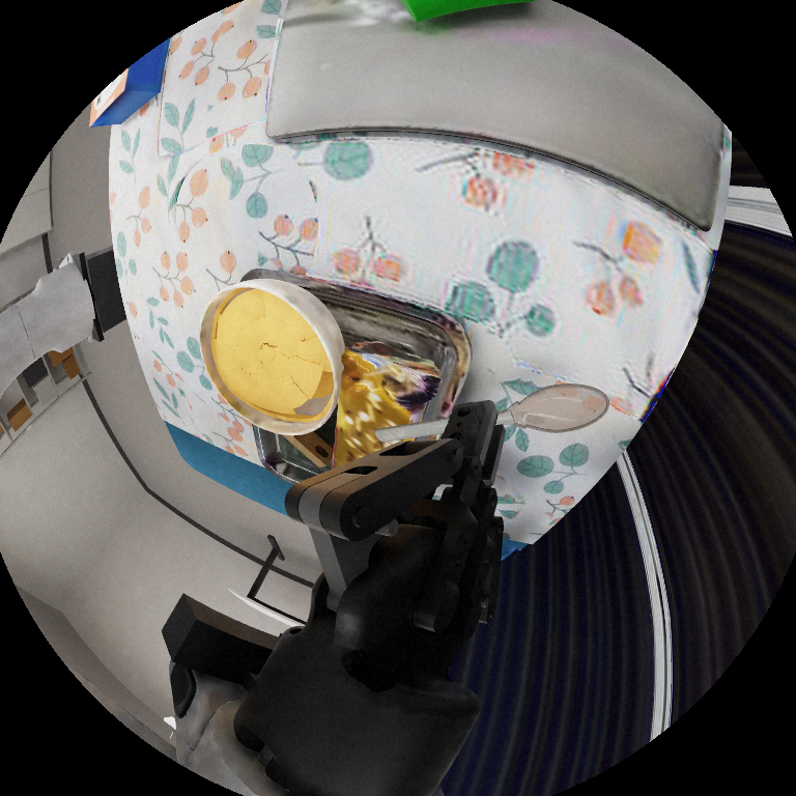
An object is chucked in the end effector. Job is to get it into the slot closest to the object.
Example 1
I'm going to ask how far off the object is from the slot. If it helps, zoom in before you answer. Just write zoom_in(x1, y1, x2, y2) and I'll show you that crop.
zoom_in(290, 370, 450, 530)
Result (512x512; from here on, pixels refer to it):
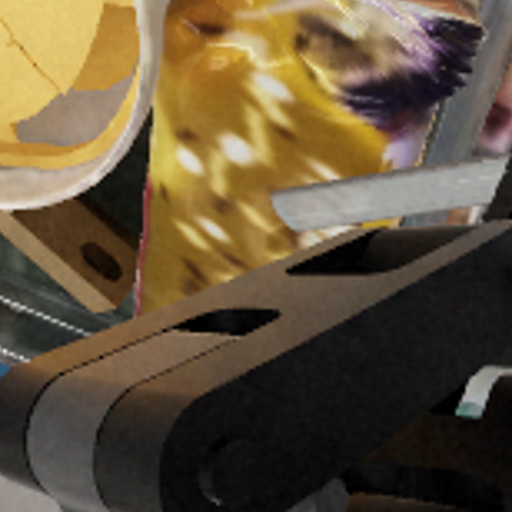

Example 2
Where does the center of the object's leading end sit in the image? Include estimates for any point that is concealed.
(280, 212)

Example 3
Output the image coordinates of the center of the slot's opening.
(101, 261)

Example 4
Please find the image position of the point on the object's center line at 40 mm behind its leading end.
(451, 189)

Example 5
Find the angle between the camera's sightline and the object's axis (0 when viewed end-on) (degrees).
50°

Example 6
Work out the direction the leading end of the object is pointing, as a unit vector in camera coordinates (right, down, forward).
[-0.80, 0.17, 0.57]

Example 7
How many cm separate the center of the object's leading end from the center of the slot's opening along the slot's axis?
Unclear at this size: probably 8 to 10.9 cm. A closer look would help.

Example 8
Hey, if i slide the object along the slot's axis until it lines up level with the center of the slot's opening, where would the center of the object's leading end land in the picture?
(105, 269)

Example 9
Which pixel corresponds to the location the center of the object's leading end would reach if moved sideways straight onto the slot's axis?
(276, 201)

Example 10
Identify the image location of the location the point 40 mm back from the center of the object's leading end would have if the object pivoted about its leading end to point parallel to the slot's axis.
(405, 170)

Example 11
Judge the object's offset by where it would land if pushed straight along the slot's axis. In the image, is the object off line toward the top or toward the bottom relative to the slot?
Toward the bottom

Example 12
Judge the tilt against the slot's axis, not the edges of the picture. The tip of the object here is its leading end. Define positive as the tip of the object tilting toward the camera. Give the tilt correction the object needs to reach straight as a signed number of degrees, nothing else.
-16

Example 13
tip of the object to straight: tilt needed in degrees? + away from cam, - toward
+16°

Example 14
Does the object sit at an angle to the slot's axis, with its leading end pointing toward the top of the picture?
yes

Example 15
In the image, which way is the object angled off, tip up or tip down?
Tip up

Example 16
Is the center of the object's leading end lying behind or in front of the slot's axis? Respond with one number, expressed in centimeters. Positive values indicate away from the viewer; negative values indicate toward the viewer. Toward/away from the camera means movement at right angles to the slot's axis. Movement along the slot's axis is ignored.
0.0
